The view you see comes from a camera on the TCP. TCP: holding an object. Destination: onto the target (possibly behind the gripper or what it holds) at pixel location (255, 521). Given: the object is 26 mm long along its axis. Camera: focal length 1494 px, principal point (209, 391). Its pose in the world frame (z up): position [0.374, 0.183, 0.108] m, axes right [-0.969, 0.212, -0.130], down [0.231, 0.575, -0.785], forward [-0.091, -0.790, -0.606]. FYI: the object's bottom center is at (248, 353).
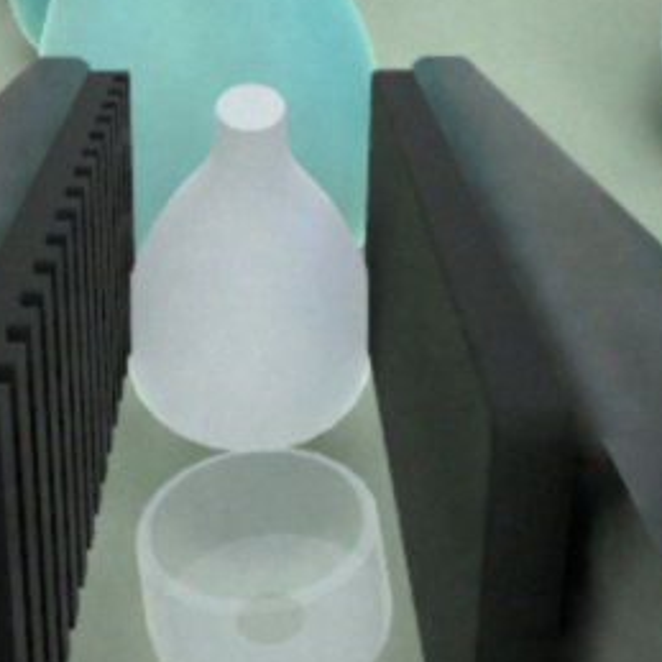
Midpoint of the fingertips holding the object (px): (249, 207)
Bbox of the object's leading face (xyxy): [126, 263, 372, 454]
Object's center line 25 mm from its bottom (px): (251, 118)
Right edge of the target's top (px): (377, 504)
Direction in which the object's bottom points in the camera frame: [0.01, 0.61, 0.79]
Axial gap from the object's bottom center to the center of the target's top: 9.0 mm
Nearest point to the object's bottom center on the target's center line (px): (242, 433)
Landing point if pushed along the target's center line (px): (261, 440)
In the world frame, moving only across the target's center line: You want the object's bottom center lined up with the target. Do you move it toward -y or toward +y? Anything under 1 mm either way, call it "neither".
+y
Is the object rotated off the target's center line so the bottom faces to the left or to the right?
Left
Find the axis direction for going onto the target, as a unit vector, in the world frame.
[0.00, 0.00, -1.00]
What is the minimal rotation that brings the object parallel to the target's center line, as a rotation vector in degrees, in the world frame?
[16, 3, 0]
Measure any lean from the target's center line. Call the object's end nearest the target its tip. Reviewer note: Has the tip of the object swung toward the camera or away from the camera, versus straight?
The tip has swung 15° away from the camera.
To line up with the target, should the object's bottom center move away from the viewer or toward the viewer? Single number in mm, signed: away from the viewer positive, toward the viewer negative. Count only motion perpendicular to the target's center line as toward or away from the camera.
-9.9
